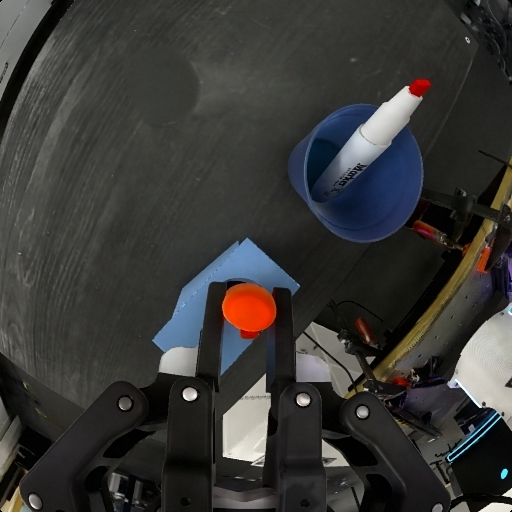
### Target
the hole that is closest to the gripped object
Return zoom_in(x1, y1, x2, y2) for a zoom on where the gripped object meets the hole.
zoom_in(180, 230, 300, 350)
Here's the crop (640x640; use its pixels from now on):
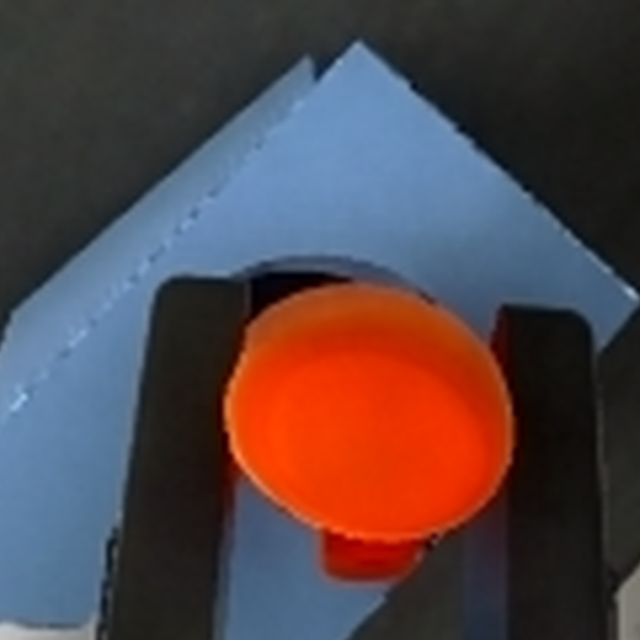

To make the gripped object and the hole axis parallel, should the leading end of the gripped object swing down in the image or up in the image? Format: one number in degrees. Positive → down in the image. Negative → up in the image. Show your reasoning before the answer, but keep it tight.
Leading end at (350, 379)
50 mm back along its center line: (380, 451)
If it were straight, that would be at (451, 399)
The difference has a component of 51.4 px down in the image
At about 17.06 px/mm, that's 51.4 / 17.06 = 3.0 mm
Its back end leans asin(3.0 / 50) = 3° that way, so its leading end points up in the image
Final answer: 3

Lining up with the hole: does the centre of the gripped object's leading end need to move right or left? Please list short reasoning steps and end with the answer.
Leading end at (350, 379), hole at (315, 370)
Gap along the axis ≈ 1.3 mm
Pushed straight in, it lands at (348, 378)
Its miss has a component of 33.4 px right
Scale that way ≈ 10.33 px/mm
Offset = 33.4 / 10.33 = 3.2 mm
Final answer: left

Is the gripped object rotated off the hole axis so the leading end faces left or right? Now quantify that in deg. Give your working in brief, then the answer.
Leading end at (350, 379)
50 mm back along its center line: (380, 451)
If it were straight, that would be at (451, 399)
The difference has a component of 70.4 px left
At about 16.99 px/mm, that's 70.4 / 16.99 = 4.1 mm
Its back end leans asin(4.1 / 50) = 5° that way, so its leading end points right
Final answer: 5 deg right
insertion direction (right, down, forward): [-0.16, 0.15, 0.98]
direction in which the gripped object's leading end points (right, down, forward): [-0.08, 0.10, 0.99]
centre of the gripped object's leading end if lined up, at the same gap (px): (316, 371)
